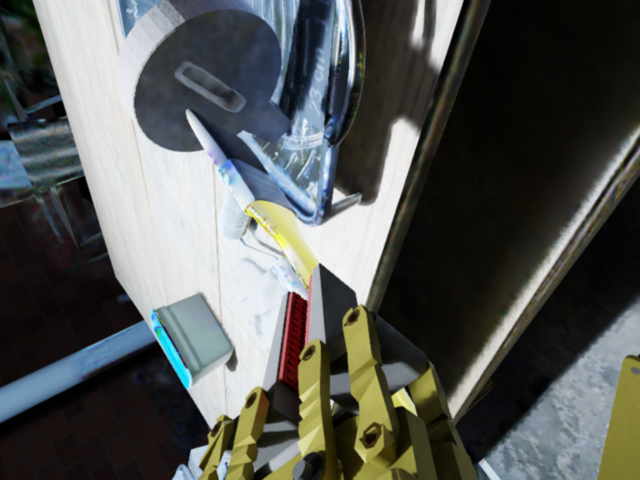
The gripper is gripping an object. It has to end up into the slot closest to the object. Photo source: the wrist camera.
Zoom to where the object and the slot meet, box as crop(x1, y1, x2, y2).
crop(110, 20, 410, 320)
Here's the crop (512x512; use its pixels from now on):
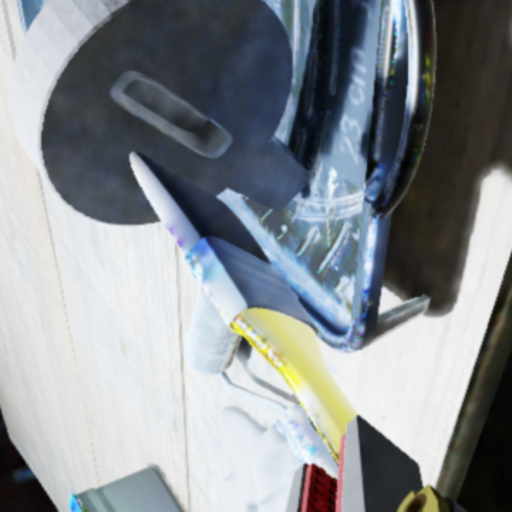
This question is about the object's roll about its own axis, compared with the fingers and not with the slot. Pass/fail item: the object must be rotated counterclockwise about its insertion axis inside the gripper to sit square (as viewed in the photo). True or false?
True
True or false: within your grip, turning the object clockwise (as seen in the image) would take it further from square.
True
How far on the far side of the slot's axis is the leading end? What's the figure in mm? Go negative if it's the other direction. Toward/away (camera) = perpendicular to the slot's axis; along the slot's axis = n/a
6.7
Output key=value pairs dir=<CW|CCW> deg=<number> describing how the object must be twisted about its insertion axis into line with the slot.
dir=CCW deg=2
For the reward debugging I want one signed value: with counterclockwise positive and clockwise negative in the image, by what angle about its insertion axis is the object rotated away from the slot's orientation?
-2°
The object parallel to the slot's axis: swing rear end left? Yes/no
No
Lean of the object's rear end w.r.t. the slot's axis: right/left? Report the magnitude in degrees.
Left, 4°
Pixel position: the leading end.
(178, 180)
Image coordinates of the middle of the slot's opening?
(176, 118)
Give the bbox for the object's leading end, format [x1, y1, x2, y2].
[130, 151, 219, 205]
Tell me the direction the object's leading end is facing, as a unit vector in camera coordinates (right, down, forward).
[-0.53, -0.77, 0.35]
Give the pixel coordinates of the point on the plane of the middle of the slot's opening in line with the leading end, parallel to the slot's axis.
(156, 152)
